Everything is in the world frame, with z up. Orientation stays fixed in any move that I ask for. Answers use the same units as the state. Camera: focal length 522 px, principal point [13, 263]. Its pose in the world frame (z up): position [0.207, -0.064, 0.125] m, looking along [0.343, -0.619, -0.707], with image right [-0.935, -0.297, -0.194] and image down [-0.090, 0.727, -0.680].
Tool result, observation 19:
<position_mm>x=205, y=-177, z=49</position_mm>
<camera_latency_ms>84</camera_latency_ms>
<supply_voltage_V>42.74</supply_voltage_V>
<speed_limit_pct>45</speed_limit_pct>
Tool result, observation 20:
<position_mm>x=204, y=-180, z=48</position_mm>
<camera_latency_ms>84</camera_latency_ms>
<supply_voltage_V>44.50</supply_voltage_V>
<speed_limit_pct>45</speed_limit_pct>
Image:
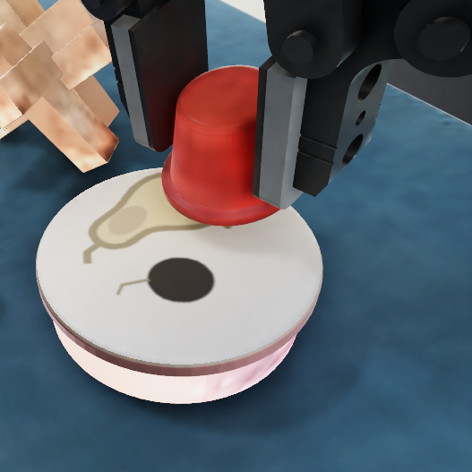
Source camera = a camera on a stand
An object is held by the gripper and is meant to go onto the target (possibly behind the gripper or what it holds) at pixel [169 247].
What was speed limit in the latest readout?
45%
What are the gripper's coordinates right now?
x=204, y=-180, z=48
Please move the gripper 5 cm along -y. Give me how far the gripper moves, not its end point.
x=0, y=-50, z=0
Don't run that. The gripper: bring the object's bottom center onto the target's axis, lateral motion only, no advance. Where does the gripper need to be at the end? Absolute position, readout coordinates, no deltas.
x=217, y=-162, z=48
